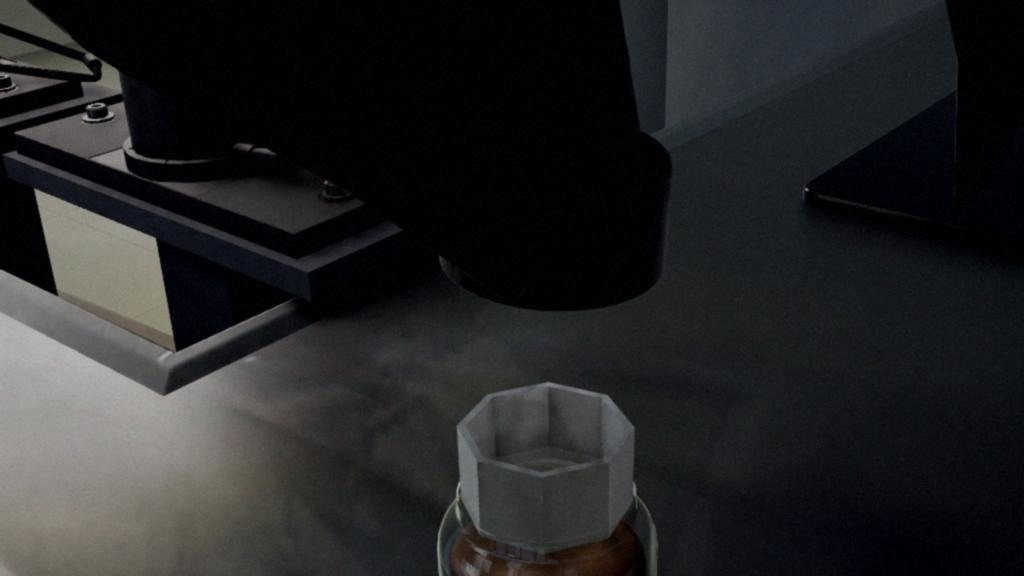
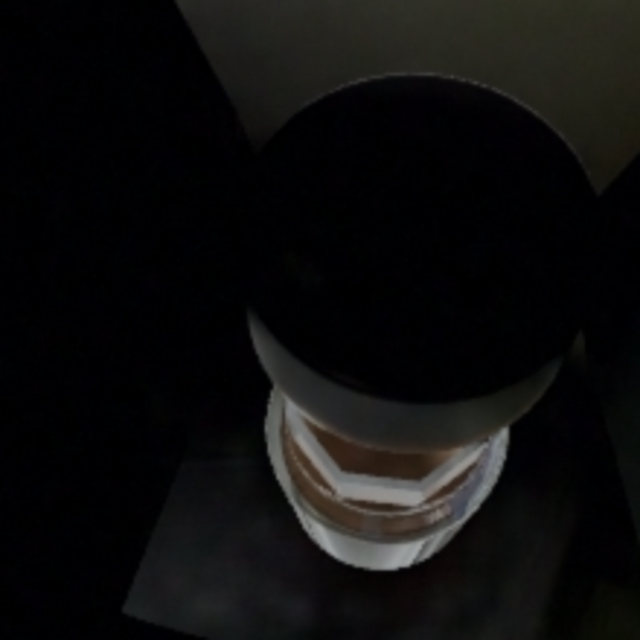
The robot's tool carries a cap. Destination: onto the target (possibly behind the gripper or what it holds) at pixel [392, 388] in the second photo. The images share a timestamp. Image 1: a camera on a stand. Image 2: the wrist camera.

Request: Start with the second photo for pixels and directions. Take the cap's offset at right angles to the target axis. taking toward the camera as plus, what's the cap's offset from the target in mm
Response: -2 mm
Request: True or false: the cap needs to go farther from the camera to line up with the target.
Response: False
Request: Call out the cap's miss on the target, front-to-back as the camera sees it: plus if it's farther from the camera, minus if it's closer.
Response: +2 mm
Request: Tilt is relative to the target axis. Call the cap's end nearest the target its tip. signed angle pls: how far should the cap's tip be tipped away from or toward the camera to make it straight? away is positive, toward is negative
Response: +4°
